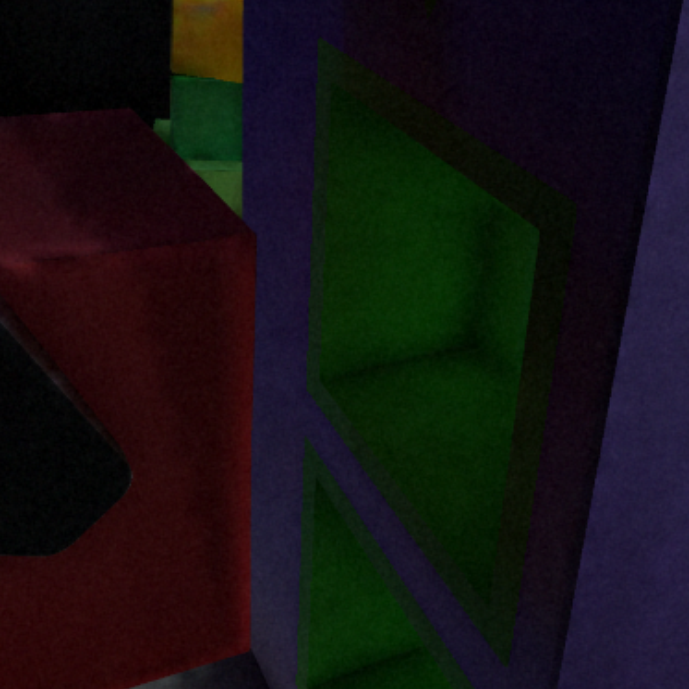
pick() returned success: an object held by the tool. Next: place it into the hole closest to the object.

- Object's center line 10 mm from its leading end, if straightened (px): (107, 367)

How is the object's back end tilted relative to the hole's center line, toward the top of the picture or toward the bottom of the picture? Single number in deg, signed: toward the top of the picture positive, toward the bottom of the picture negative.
1.9

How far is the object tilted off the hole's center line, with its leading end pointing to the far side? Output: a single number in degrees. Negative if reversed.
0.8

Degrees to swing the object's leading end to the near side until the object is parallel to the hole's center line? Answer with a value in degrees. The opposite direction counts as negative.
0.8
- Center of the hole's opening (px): (403, 323)

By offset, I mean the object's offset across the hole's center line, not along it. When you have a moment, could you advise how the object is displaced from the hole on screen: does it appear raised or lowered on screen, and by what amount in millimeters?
Raised, 2.5 mm

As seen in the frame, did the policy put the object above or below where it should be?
Above
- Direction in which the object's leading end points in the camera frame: [0.91, -0.10, 0.40]
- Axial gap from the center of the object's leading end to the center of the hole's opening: 28.6 mm
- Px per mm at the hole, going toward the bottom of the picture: 7.6
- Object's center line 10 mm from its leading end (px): (106, 364)

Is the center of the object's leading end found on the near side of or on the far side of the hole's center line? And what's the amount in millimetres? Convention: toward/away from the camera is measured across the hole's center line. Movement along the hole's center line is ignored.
3.6 mm to the far side

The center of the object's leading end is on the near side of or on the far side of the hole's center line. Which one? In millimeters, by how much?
3.6 mm to the far side
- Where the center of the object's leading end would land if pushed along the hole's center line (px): (388, 307)
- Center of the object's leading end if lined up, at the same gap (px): (197, 369)

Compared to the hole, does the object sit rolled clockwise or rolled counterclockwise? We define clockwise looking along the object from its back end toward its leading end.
Counterclockwise

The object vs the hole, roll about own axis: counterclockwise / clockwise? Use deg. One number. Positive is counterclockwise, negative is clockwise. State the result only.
4.7
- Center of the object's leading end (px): (186, 350)

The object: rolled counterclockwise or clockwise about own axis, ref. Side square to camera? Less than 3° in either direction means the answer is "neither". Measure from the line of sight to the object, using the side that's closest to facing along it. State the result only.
Clockwise
